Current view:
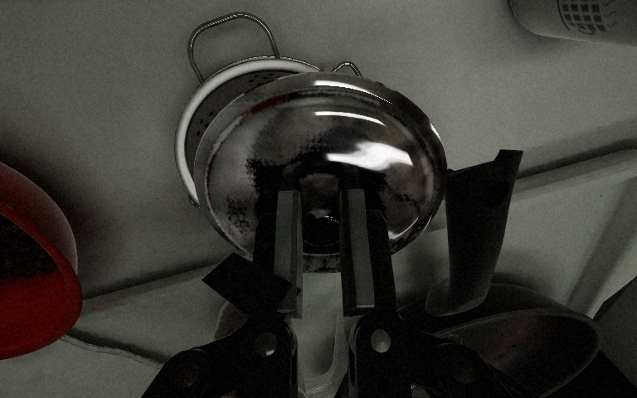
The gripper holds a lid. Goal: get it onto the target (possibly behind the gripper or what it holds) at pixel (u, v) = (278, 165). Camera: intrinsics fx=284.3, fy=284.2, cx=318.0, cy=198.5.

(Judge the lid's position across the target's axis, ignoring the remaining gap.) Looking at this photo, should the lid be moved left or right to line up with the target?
It should be moved left.
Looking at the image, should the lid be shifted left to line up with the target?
Yes
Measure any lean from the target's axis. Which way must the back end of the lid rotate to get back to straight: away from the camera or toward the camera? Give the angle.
Toward the camera, 5°
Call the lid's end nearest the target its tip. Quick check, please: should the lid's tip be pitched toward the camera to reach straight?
No
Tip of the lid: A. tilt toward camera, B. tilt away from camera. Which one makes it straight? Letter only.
B
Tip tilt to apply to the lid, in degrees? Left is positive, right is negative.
+8°
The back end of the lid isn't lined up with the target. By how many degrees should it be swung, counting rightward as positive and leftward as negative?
+8°
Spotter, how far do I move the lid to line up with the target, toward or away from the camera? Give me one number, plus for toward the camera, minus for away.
-3.4 mm
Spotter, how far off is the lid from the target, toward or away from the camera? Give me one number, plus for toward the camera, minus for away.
+3.4 mm
